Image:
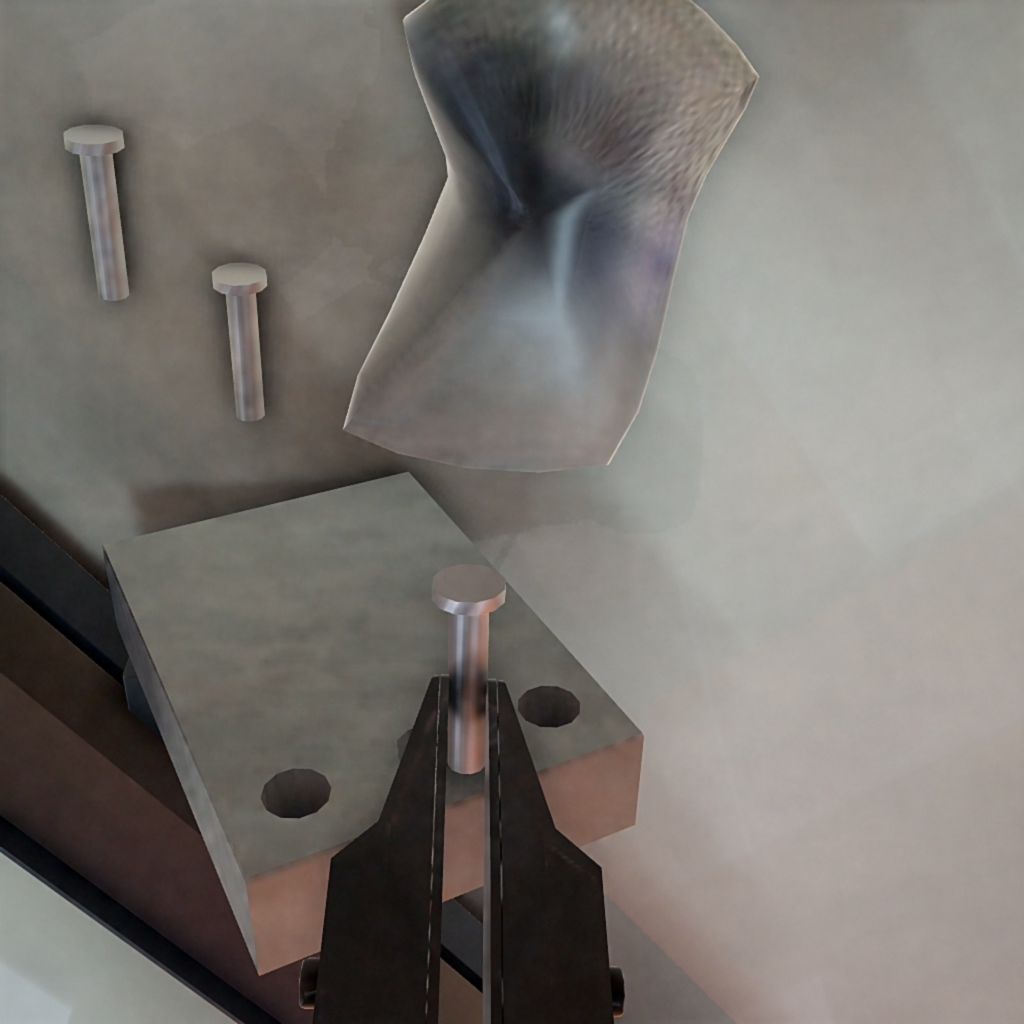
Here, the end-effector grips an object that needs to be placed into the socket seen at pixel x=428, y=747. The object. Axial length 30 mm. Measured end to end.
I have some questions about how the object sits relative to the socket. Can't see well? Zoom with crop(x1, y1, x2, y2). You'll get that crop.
crop(250, 520, 620, 890)
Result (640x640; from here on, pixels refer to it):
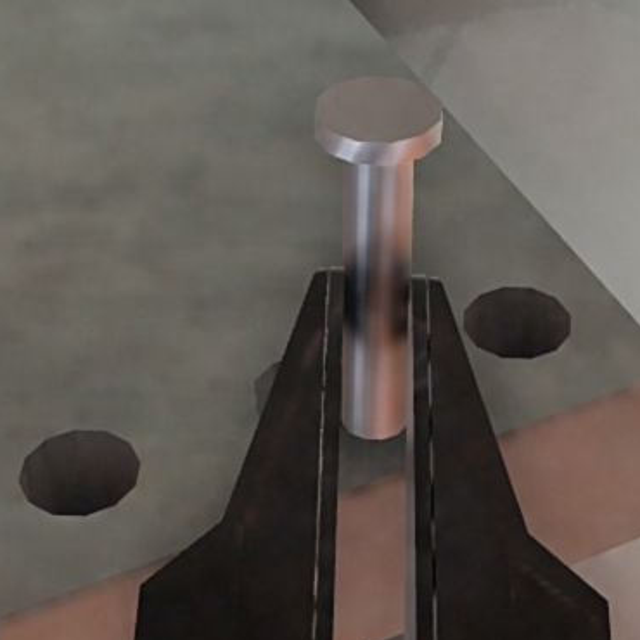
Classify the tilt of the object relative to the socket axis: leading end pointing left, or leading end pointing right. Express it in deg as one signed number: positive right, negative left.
-0.7
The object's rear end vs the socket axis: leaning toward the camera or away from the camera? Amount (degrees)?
away, 4.0°
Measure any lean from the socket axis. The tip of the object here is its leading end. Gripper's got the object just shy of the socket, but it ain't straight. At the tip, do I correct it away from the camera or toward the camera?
Away
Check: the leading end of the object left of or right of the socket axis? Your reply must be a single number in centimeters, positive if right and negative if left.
+0.56
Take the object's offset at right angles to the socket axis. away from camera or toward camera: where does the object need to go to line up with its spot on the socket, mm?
away from camera, 5.7 mm
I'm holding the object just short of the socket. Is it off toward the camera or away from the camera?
It's off toward the camera.
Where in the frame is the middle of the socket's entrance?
(308, 393)
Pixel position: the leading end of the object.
(375, 417)
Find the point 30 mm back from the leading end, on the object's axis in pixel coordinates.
(378, 108)
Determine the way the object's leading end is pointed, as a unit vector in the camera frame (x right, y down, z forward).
[-0.03, 0.88, 0.47]
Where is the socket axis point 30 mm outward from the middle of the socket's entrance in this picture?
(301, 108)
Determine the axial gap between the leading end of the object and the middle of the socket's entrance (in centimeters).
0.24 cm
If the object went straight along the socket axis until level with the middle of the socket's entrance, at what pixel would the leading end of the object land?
(375, 439)
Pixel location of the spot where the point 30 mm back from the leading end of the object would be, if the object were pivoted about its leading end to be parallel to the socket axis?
(374, 124)
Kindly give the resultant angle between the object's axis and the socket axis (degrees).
4.1°
